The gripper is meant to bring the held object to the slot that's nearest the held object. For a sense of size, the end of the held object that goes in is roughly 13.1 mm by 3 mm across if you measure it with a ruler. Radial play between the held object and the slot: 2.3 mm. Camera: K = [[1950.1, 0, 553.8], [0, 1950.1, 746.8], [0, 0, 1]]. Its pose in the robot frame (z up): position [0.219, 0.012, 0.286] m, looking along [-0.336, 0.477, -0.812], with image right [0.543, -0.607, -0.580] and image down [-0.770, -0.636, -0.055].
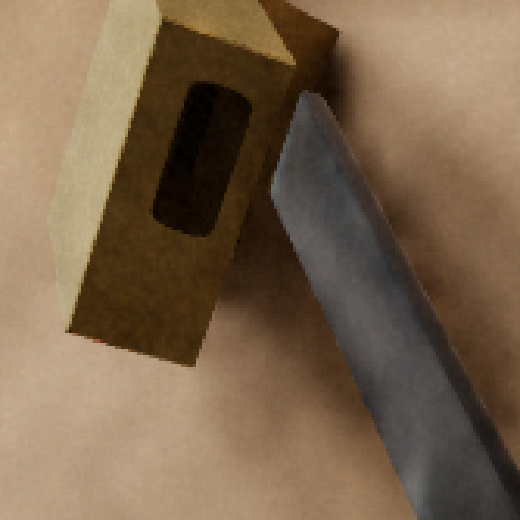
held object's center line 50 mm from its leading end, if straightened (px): x=380, y=304
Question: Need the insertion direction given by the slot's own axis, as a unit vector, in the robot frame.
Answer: [0.00, 0.88, -0.48]
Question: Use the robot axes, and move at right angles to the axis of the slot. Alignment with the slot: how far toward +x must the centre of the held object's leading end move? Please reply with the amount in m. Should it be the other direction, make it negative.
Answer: -0.0098
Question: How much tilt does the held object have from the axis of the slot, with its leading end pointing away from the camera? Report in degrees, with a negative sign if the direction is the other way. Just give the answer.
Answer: -13
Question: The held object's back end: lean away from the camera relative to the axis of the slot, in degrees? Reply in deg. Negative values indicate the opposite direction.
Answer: 13
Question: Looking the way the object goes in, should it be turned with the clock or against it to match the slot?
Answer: With it
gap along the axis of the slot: 0.0161 m
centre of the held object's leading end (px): x=294, y=143
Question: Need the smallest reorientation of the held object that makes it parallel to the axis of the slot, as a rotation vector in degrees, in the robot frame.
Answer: [-11, 4, 7]
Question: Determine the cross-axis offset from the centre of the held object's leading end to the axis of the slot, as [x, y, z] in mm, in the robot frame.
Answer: [-9.8, 2.0, 3.6]
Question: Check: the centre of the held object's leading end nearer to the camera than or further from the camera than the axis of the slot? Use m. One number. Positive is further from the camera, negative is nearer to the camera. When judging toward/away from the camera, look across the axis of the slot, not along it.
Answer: -0.0025
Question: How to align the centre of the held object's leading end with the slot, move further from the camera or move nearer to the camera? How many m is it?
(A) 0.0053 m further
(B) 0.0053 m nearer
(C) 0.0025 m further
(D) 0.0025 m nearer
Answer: C
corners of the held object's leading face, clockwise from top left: x=298, y=85, x=325, y=91, x=290, y=199, x=265, y=194
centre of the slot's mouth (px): x=201, y=160
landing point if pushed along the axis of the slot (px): x=273, y=104
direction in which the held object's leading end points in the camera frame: [-0.33, -0.69, 0.65]
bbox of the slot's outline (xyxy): [151, 81, 252, 235]
